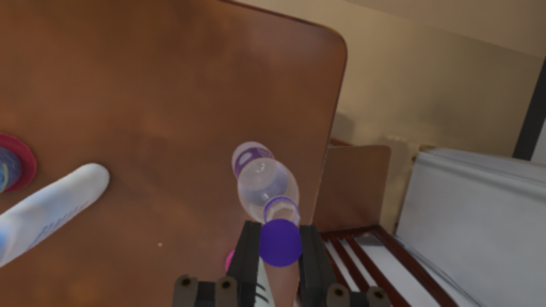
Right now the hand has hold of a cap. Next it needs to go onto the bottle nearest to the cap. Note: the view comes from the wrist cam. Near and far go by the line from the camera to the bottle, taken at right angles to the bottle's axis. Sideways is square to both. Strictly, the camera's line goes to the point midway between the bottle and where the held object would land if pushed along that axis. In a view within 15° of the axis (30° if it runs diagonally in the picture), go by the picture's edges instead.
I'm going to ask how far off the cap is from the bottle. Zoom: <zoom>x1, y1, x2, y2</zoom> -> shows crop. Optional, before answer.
<zoom>210, 197, 320, 307</zoom>
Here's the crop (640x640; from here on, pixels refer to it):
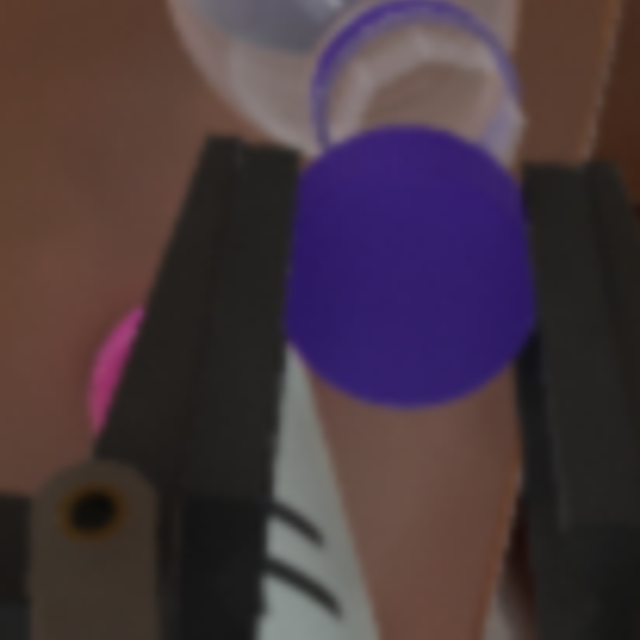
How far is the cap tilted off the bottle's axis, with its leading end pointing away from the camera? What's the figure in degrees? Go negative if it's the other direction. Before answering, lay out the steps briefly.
Leading end at x=405, y=242
10 mm back along its center line: x=406, y=287
If it were straight, that would be at x=425, y=286
The difference has a component of 6.9 px nearer to the camera
At about 7.13 px/mm, that's 6.9 / 7.13 = 1.0 mm
Its tail end leans asin(1.0 / 10) = 6° that way, so its leading end points further from the camera
Answer: 6
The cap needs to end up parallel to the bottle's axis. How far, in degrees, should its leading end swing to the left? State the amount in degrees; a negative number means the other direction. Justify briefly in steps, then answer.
Leading end at x=405, y=242
10 mm back along its center line: x=406, y=287
If it were straight, that would be at x=425, y=286
The difference has a component of 17.3 px to the left
At about 8.36 px/mm, that's 17.3 / 8.36 = 2.1 mm
Its tail end leans asin(2.1 / 10) = 12° that way, so its leading end points to the right
Answer: 12
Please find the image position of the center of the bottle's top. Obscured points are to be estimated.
x=434, y=137
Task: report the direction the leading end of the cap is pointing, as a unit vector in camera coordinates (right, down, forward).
[0.02, -0.21, 0.98]
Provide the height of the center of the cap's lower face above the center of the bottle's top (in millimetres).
21.5
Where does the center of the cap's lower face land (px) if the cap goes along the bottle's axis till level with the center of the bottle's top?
x=369, y=160
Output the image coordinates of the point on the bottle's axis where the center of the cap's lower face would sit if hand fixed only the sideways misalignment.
x=477, y=216
